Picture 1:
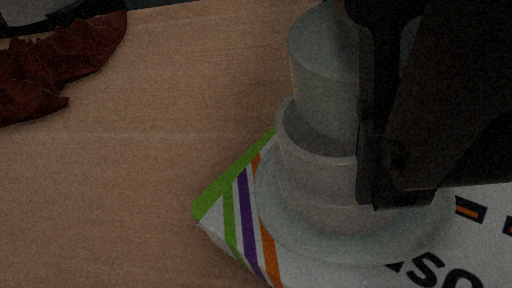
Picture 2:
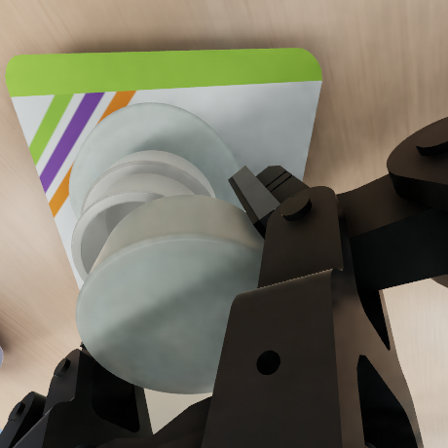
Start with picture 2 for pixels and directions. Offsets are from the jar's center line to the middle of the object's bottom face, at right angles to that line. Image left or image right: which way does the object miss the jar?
Image right

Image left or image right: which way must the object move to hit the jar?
Image left

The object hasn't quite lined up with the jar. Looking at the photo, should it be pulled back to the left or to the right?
It should be pulled back to the left.

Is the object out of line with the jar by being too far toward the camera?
No
